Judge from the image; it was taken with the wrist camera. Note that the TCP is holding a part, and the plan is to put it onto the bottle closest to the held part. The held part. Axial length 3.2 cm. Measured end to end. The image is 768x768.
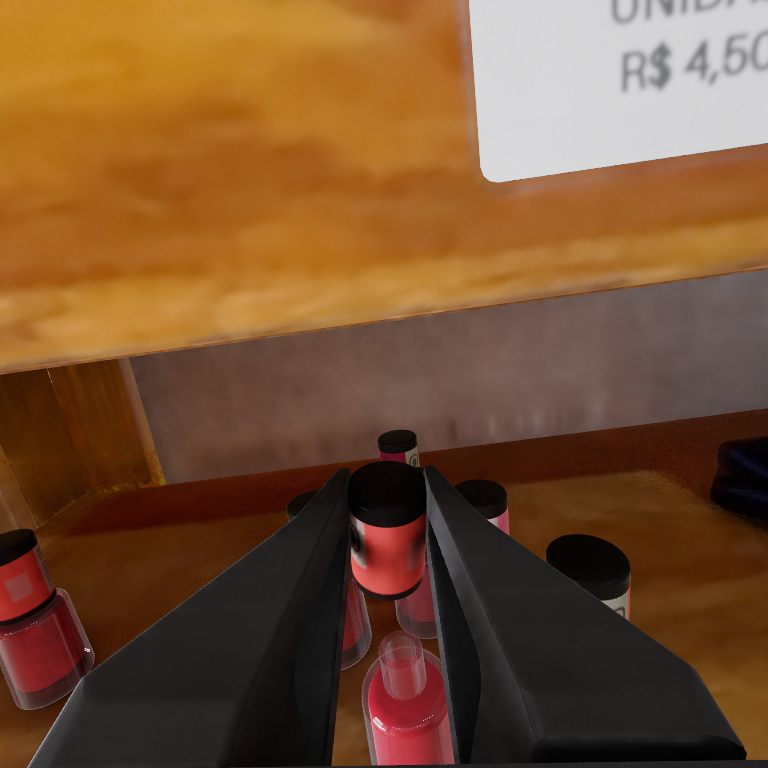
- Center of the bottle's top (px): (400, 648)
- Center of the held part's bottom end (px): (388, 568)
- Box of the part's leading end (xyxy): [352, 541, 424, 600]
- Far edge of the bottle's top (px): (397, 630)
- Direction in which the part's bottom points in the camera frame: [0.01, 0.91, 0.41]
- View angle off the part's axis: 41°
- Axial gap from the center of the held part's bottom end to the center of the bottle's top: 22 mm
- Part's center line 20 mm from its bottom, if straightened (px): (379, 509)
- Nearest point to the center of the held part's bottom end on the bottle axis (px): (390, 586)
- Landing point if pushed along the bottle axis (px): (397, 627)

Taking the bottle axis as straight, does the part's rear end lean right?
Yes

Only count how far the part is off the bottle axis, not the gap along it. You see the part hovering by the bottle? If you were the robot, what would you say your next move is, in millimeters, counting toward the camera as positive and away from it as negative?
+8 mm

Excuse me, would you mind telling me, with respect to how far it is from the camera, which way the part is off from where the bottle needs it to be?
Too far from the camera

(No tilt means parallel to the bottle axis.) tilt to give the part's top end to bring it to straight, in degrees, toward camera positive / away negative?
-10°

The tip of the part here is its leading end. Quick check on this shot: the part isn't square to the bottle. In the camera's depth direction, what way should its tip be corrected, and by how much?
Toward the camera, 10°
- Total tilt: 12°
